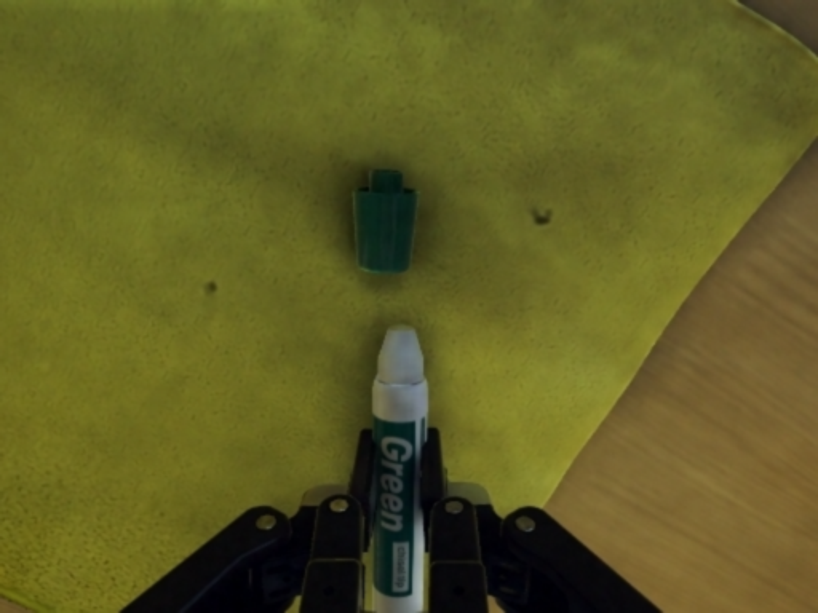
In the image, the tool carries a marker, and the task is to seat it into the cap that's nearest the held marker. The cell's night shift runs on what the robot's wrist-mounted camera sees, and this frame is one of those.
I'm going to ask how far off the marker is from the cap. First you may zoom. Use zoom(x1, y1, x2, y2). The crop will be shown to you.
zoom(300, 230, 540, 470)
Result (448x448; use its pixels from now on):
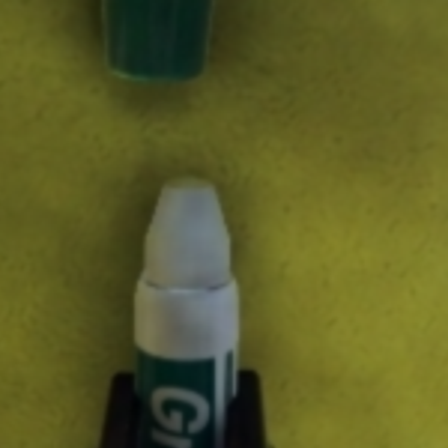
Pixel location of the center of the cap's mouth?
[155, 68]
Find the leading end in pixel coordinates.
[188, 183]
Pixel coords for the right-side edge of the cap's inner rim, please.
[201, 70]
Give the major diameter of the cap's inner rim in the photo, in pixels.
91
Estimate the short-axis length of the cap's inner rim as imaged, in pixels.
23
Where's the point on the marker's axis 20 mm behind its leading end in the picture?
[186, 296]
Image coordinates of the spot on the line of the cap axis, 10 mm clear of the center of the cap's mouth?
[154, 127]
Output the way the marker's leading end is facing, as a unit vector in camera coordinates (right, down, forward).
[0.02, -0.98, -0.21]
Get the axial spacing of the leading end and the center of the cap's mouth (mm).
19.6
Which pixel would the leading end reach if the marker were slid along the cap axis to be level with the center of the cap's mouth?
[193, 69]
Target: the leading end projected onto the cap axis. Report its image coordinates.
[152, 182]
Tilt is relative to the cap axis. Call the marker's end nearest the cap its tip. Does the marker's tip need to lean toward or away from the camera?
It needs to lean toward the camera.
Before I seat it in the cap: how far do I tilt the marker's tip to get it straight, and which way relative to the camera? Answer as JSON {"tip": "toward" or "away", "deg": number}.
{"tip": "toward", "deg": 6}
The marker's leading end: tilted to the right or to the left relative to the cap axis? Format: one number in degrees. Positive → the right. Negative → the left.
-1
